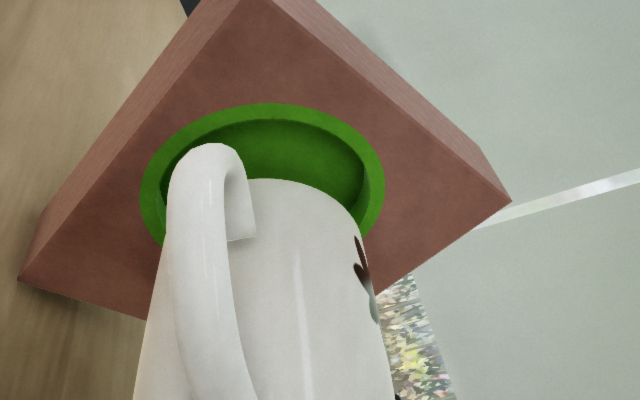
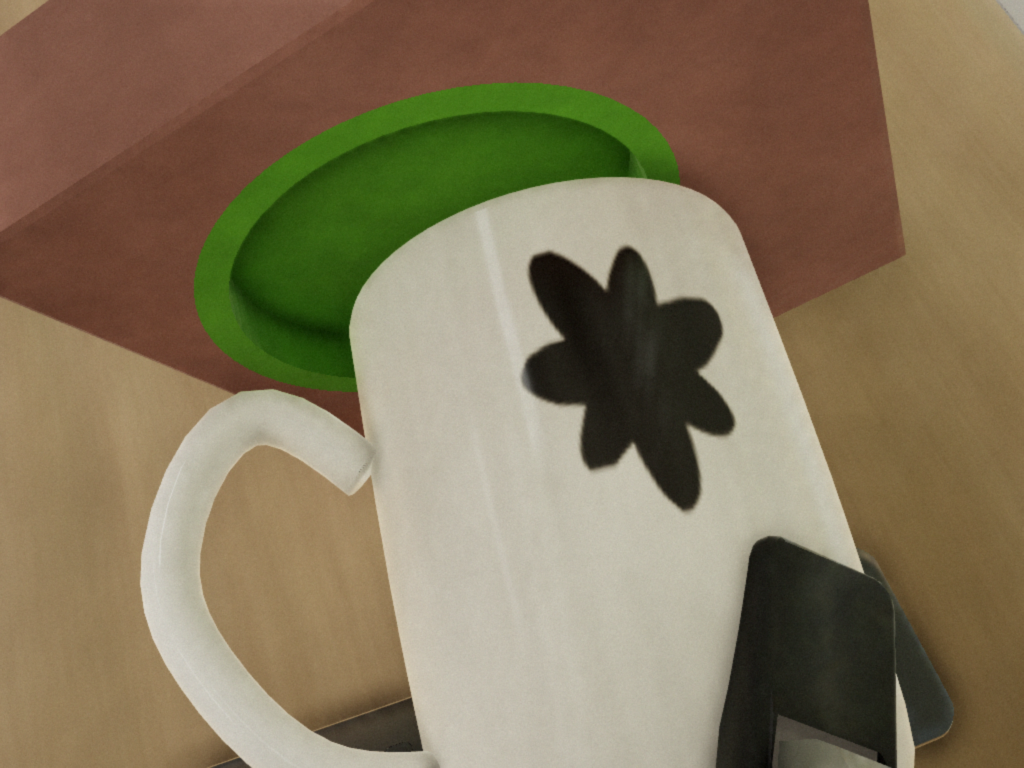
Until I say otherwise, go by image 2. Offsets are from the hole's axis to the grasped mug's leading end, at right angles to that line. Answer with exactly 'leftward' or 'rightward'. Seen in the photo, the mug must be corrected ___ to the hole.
leftward
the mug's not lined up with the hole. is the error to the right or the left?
to the right
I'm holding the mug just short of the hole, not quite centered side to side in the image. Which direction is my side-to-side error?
Rightward.
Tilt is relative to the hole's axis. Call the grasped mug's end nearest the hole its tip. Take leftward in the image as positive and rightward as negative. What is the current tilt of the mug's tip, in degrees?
-5°
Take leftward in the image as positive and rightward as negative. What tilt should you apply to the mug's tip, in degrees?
5°
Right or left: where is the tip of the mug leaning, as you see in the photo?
right
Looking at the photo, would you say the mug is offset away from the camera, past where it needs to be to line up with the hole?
Yes
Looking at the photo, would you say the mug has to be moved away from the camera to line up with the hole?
No
